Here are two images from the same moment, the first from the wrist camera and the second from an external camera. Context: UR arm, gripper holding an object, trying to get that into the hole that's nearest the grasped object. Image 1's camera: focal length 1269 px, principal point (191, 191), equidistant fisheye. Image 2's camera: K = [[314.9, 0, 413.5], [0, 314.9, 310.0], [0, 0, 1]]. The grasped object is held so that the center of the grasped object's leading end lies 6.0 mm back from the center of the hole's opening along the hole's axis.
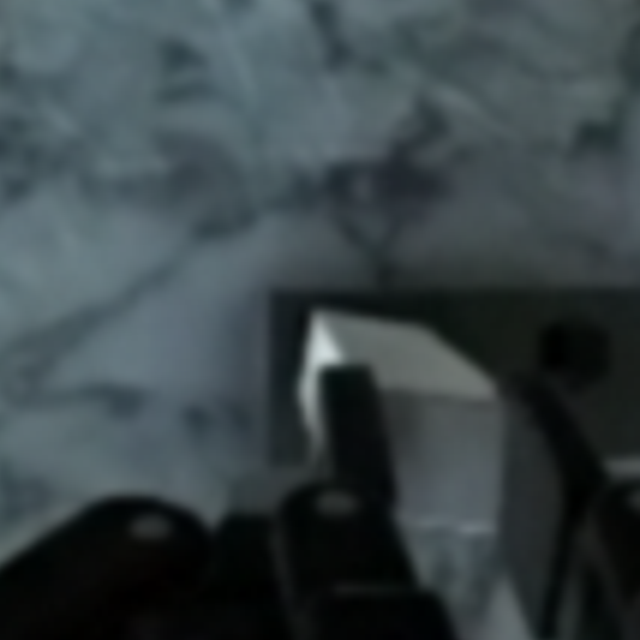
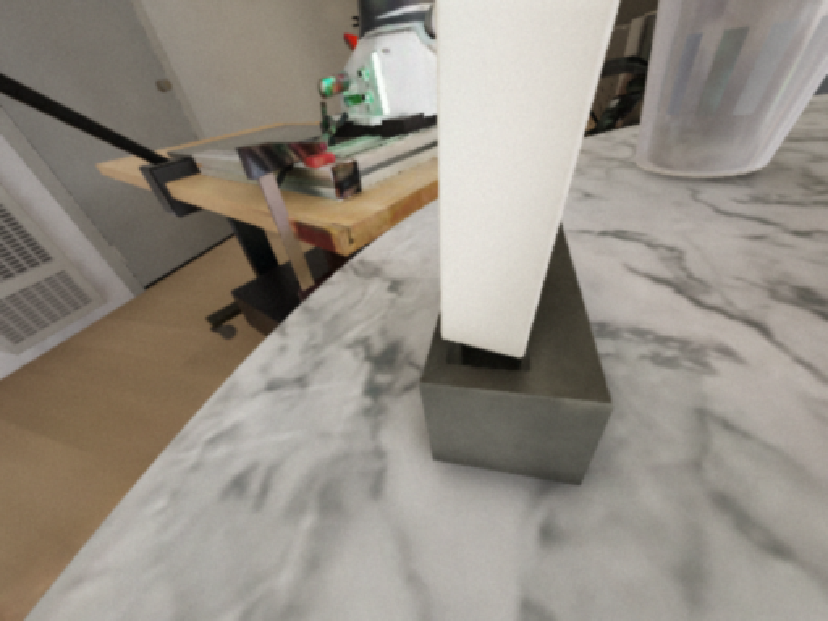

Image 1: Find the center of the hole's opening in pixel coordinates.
(357, 357)

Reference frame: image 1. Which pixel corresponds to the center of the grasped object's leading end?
(362, 361)

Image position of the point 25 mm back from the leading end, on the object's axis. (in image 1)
(375, 379)

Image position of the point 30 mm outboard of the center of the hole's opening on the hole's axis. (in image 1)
(388, 366)

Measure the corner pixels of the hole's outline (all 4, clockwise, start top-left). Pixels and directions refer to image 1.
(299, 313), (414, 312), (413, 401), (299, 403)

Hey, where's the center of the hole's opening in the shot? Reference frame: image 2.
(489, 331)

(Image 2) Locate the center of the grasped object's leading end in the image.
(491, 313)

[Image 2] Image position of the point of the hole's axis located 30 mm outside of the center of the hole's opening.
(492, 216)

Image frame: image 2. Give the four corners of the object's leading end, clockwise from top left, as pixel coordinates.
(468, 276), (536, 289), (522, 360), (440, 339)

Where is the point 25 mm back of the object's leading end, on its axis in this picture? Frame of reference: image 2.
(504, 218)

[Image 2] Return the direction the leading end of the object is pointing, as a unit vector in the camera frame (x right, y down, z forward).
[0.08, 0.71, 0.70]

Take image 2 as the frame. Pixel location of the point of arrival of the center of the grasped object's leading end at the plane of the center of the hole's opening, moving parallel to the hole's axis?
(491, 331)

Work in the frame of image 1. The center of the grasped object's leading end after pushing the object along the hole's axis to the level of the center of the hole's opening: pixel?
(356, 359)

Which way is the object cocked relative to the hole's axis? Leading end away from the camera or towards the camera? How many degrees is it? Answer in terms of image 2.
6 degrees away

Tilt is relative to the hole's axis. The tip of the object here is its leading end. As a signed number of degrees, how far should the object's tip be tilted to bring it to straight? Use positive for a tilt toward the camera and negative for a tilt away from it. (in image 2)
+6°

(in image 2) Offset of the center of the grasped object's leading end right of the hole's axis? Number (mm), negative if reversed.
+0.4

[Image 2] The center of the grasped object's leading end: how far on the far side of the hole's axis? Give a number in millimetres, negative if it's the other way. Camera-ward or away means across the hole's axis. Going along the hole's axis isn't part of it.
-0.1

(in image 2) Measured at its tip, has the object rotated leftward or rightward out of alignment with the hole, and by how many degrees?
Leftward, 4°

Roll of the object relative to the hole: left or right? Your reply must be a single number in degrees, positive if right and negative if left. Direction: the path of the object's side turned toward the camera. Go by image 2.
-9

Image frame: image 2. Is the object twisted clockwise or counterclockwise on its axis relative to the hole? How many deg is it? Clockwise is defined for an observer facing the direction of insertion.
9 degrees clockwise

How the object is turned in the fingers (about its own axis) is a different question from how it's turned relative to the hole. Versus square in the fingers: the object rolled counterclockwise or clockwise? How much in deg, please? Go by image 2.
7 degrees clockwise

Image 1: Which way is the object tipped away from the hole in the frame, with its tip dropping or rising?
rising

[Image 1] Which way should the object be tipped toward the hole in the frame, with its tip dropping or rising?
dropping
